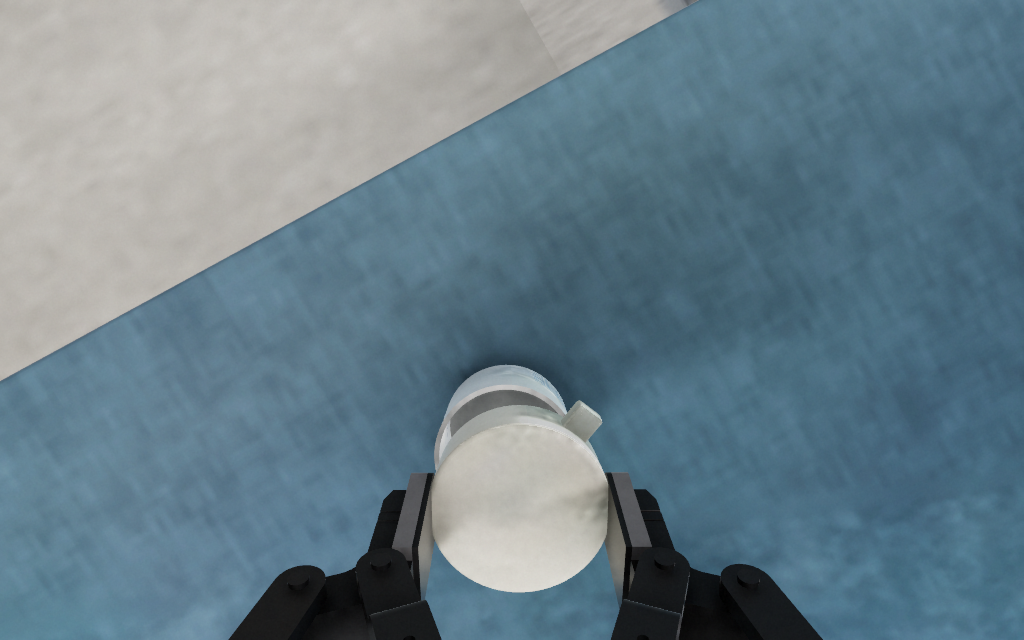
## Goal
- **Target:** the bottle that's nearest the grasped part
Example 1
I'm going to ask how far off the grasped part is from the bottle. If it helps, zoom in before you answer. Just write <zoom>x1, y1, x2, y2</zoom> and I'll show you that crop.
<zoom>360, 310, 690, 640</zoom>
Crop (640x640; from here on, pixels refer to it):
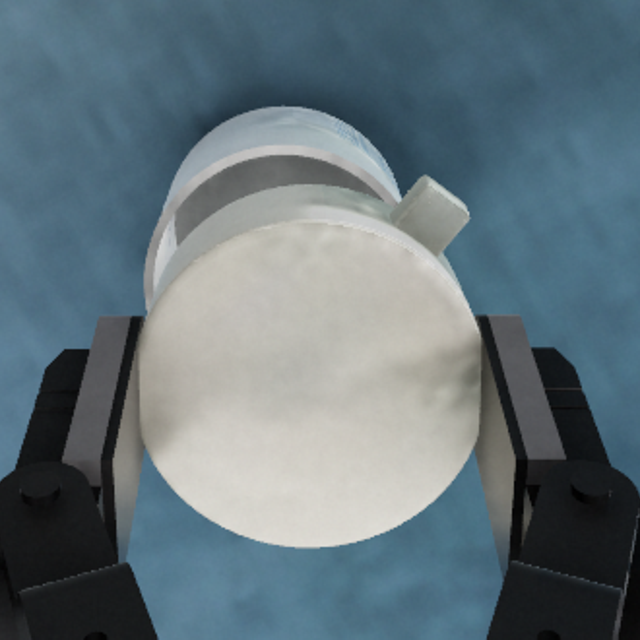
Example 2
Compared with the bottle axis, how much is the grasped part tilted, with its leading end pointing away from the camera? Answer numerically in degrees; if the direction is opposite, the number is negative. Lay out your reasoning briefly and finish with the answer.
If it were straight, the grasped part would be seen about 18° from end-on
It's seen about 26° from end-on
Its tail end leans 26 - 18 = 8° away from the camera, so its leading end points towards the camera
=> -8
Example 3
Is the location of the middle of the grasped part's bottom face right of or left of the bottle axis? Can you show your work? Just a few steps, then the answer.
Leading end at (307, 334), bottle at (283, 283)
Gap along the axis ≈ 8.7 mm
Pushed straight on, it lands at (307, 318)
Its miss has a component of 22.4 px right
Scale that way ≈ 5.77 px/mm
Offset = 22.4 / 5.77 = 3.9 mm
=> right
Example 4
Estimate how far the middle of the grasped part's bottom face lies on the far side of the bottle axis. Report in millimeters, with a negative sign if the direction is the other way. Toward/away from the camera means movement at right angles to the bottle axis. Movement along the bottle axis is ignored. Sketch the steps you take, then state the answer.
Leading end at (307, 334), bottle at (283, 283)
Gap along the axis ≈ 8.7 mm
Pushed straight on, it lands at (307, 318)
Its miss has a component of 36.1 px away from the camera
Scale that way ≈ 5.66 px/mm
Offset = 36.1 / 5.66 = 6.4 mm
=> 6.4
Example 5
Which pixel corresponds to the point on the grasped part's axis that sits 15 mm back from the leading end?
(309, 378)
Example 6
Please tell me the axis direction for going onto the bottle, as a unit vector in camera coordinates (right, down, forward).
[-0.01, -0.07, 1.00]
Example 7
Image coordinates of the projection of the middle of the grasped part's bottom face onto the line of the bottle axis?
(283, 297)
